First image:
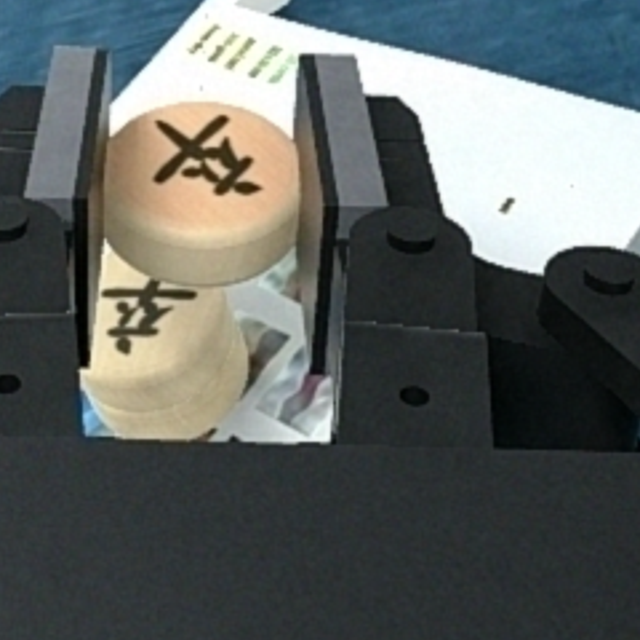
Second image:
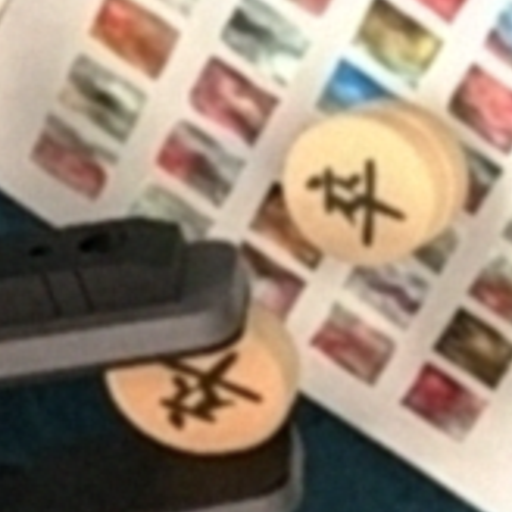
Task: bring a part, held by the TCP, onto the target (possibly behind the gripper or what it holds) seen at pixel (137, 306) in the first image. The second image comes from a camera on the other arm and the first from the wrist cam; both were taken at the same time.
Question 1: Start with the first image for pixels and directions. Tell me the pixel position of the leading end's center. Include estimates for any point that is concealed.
[199, 220]
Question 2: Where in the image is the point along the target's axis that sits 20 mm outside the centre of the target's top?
[100, 222]
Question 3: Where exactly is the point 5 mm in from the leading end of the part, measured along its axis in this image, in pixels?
[200, 190]
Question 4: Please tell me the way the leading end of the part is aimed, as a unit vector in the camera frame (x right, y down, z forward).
[-0.01, 0.75, 0.66]
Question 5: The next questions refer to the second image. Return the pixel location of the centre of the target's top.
[355, 194]
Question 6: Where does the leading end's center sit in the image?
[214, 351]
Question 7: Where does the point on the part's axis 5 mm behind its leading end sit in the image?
[205, 370]
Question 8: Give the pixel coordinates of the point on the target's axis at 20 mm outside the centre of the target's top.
[306, 222]
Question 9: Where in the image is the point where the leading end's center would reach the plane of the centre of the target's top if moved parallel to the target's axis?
[300, 293]
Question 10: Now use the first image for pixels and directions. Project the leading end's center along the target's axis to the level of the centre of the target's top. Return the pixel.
[252, 361]
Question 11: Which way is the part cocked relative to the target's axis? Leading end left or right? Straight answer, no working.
Left
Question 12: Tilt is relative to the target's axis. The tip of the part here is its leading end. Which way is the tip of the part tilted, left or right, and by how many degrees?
Left, 16.5 degrees
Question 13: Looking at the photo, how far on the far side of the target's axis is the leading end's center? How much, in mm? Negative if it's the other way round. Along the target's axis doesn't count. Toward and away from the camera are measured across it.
-17
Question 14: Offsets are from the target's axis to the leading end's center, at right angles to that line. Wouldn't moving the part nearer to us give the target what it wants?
No
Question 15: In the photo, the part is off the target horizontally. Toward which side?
The right side
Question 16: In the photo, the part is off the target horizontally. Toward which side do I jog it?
The left side
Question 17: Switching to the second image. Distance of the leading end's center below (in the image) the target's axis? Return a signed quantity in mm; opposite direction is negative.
17
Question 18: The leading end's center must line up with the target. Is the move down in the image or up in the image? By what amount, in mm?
Up, 17 mm
